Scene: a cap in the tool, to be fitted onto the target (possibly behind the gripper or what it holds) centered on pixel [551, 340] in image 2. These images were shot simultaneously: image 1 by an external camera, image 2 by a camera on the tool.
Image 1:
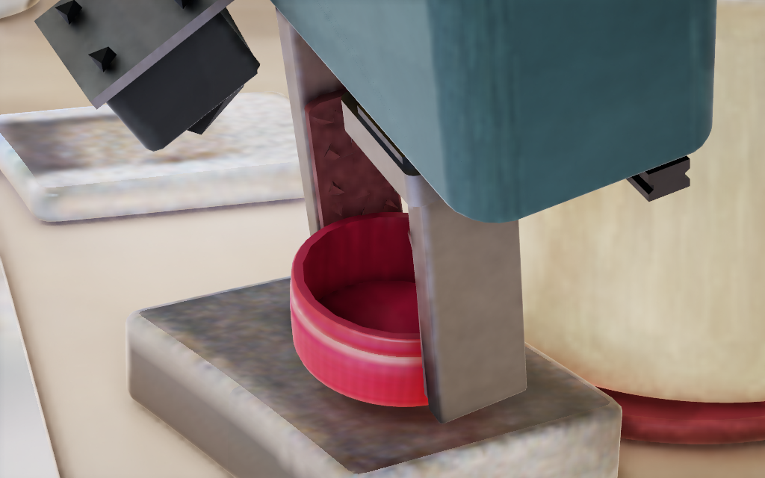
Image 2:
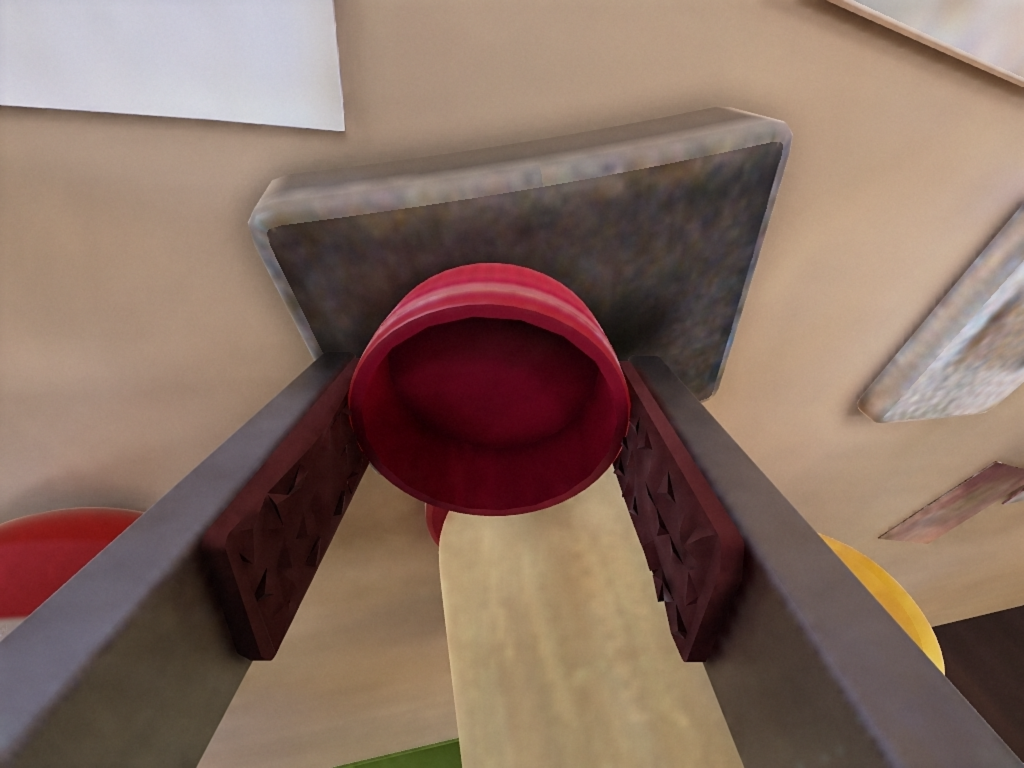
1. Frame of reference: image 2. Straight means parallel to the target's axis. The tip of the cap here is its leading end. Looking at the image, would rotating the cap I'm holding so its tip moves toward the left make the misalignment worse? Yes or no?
No

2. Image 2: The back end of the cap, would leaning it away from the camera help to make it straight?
Yes

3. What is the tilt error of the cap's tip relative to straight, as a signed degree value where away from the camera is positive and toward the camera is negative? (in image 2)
+9°

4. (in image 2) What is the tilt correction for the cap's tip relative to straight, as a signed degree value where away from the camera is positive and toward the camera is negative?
-9°

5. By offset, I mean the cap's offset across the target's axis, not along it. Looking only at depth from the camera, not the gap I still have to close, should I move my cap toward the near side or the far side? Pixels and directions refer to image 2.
Toward the far side.

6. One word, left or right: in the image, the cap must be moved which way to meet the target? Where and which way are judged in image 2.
right

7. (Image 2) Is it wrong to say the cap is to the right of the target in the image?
Yes

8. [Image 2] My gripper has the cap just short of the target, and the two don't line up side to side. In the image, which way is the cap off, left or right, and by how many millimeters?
Left, 12 mm
